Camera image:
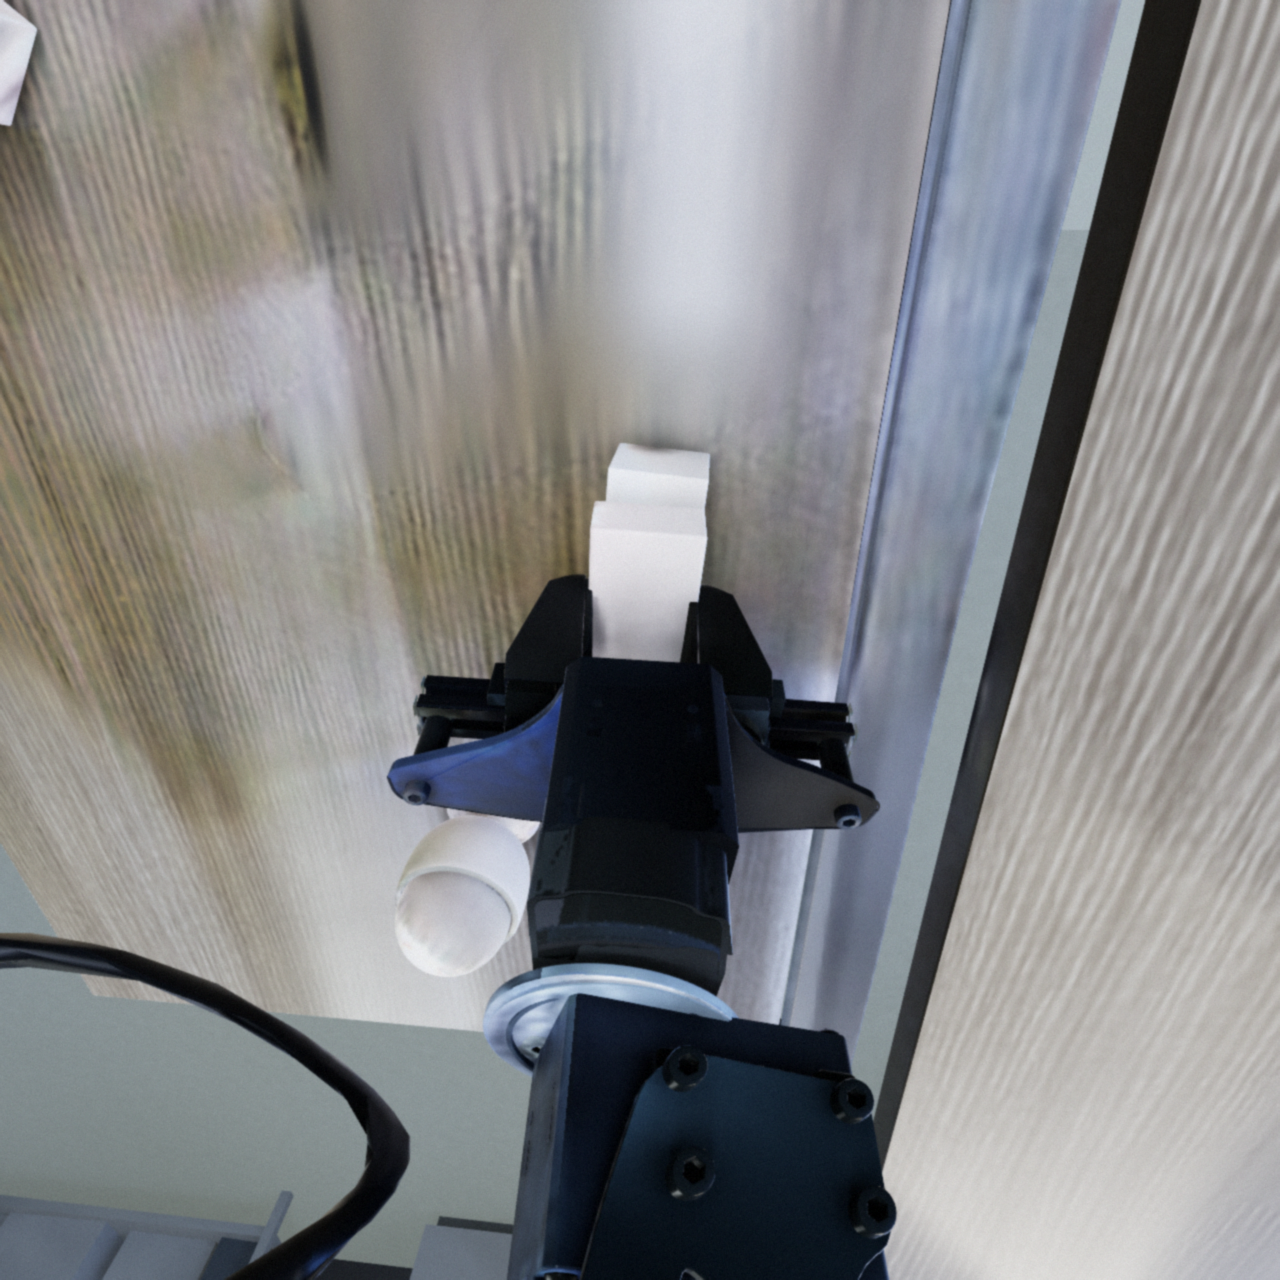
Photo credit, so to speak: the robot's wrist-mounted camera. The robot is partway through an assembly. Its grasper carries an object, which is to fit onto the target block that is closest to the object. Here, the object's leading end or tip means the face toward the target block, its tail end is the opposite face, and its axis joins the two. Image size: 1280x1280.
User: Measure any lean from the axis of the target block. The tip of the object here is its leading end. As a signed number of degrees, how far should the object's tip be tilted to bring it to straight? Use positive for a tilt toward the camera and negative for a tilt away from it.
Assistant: -8°
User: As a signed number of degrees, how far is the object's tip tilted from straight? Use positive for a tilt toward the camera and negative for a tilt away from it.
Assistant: +8°
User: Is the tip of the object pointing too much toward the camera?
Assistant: Yes
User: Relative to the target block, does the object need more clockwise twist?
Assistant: Yes.
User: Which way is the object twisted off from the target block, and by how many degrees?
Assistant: Counterclockwise, 2°
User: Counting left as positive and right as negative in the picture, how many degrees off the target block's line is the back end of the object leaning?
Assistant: -5°
